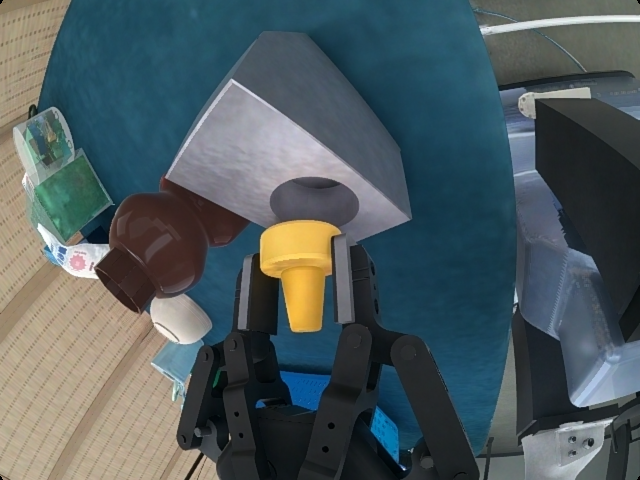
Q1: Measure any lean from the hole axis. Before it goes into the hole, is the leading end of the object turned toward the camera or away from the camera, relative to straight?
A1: toward

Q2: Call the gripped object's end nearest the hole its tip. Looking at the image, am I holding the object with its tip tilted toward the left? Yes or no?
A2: Yes

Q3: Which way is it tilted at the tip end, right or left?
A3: left

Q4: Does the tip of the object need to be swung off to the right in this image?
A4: Yes.

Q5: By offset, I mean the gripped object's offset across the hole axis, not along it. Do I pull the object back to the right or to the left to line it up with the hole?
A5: right

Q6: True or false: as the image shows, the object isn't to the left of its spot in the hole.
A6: False

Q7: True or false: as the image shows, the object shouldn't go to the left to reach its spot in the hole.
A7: True

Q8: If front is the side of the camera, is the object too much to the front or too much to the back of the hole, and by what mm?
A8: Too much to the back, 16 mm.

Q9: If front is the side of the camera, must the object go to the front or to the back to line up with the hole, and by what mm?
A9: To the front, 16 mm.
